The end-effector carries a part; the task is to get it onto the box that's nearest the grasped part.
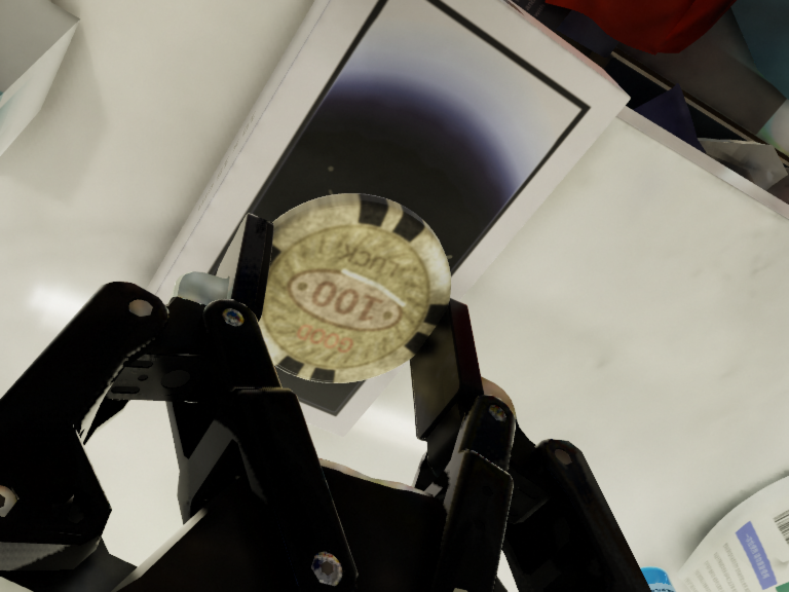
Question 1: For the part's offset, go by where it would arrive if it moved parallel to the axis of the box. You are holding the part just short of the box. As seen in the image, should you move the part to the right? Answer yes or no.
Yes
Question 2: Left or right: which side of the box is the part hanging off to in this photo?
left
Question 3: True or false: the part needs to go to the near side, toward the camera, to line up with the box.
False
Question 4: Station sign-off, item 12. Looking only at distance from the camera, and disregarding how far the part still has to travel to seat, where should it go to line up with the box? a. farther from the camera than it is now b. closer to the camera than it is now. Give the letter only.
a
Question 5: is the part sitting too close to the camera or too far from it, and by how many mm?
too close to the camera, 15 mm
